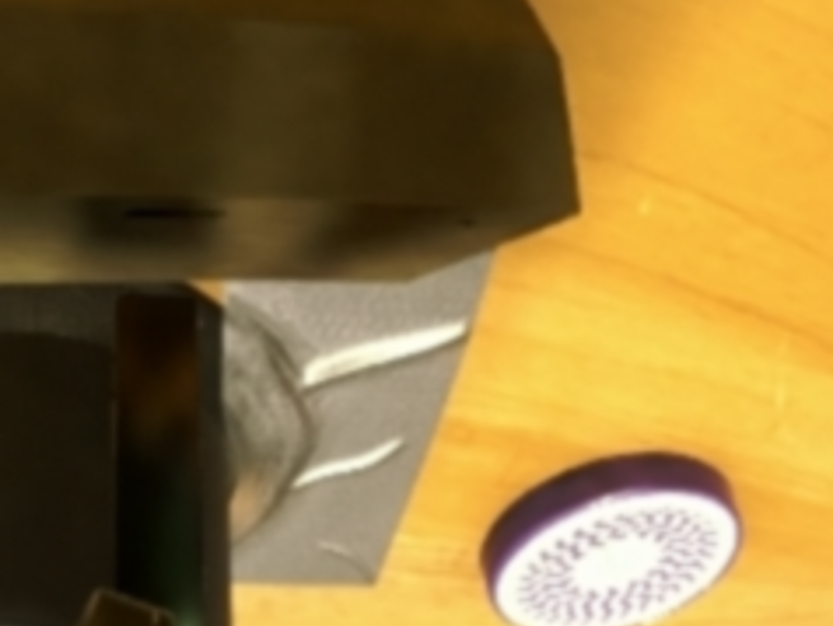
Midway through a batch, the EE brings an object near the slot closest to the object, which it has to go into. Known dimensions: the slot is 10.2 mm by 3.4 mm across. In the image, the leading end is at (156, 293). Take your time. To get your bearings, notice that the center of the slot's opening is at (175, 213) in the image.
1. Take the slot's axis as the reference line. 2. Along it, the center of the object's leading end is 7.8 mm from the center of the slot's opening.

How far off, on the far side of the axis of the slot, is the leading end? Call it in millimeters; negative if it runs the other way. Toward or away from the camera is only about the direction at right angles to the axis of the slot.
0.2

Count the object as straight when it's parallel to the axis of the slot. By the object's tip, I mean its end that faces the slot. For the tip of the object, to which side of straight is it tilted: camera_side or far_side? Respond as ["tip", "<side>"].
["tip", "far_side"]

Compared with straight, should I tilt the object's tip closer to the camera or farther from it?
Closer to the camera.

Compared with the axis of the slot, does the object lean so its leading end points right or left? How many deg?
Right, 1°

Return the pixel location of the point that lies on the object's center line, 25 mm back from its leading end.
(164, 554)

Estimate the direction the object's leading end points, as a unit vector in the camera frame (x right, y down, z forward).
[-0.03, -0.99, 0.13]

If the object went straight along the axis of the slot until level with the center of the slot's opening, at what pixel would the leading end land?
(152, 215)

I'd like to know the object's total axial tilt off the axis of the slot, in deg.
5°
